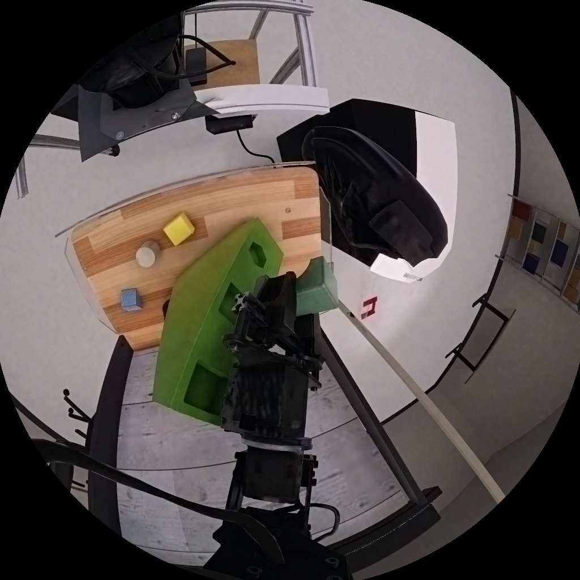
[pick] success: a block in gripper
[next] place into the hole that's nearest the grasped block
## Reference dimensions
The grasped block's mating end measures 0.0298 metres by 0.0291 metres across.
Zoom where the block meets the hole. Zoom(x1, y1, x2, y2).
zoom(180, 170, 390, 380)
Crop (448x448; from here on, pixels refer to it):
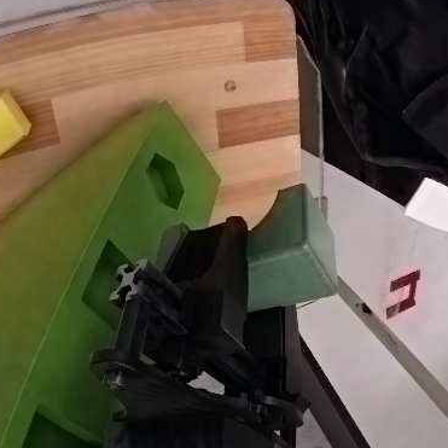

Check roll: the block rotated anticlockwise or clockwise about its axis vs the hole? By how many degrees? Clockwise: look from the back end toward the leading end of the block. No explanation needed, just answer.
anticlockwise, 5.1 deg

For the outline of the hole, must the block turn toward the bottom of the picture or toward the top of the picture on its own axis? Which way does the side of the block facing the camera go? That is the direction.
up

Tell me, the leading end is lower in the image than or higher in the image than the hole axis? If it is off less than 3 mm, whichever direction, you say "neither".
neither

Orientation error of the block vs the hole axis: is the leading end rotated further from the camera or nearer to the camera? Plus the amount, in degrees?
nearer, 0.8 deg

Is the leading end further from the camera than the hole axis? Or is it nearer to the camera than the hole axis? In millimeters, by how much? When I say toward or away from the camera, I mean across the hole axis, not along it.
further, 4.9 mm
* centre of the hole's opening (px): [121, 292]
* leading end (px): [176, 278]
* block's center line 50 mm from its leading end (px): [292, 245]
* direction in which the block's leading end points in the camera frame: [-0.87, 0.25, 0.43]
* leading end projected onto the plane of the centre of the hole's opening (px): [128, 290]
